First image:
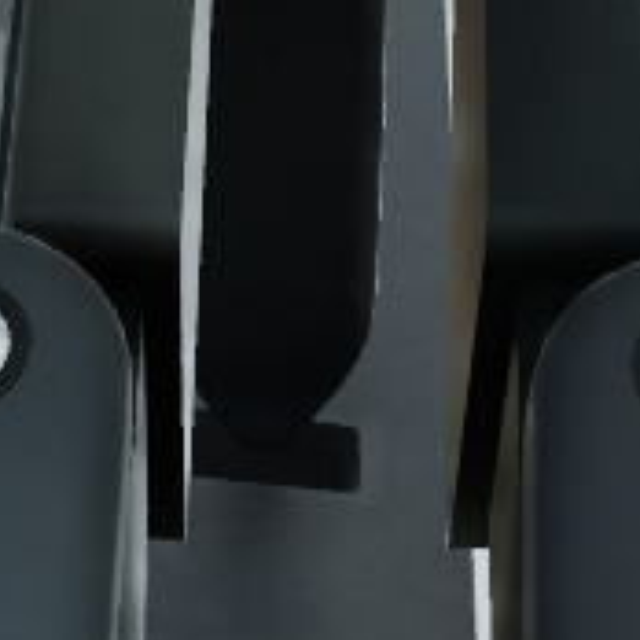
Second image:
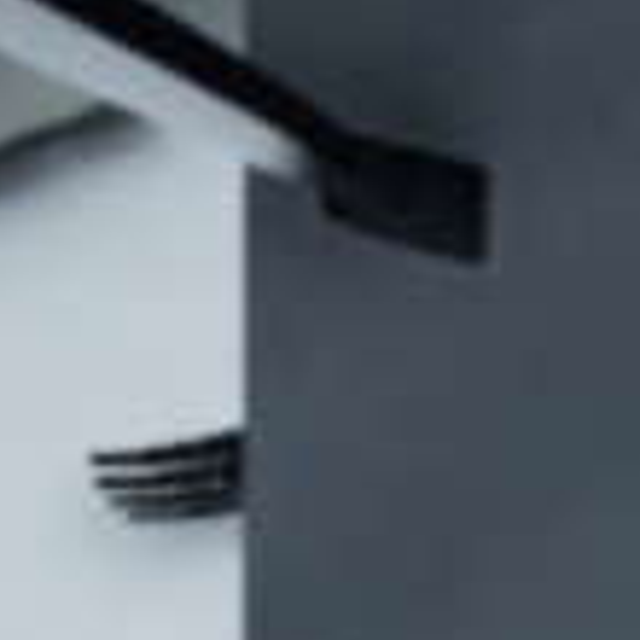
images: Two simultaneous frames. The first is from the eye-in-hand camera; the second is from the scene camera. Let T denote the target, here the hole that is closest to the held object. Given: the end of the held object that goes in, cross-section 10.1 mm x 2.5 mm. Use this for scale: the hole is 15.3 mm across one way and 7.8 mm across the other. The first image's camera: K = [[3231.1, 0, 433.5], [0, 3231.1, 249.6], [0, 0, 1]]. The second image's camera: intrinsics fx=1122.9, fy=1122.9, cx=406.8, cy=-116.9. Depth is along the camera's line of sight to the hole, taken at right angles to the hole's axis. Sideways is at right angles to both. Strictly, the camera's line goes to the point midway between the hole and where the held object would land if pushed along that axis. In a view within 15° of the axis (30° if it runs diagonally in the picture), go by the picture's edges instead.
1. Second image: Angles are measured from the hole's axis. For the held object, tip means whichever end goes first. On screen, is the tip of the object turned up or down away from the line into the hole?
down

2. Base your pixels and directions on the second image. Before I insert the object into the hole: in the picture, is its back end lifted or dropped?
Lifted

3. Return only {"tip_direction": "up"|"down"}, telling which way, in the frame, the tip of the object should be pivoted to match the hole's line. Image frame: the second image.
{"tip_direction": "up"}

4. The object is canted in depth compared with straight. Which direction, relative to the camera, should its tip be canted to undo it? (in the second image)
Toward the camera

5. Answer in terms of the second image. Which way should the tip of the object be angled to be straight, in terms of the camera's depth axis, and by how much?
Toward the camera, 23°
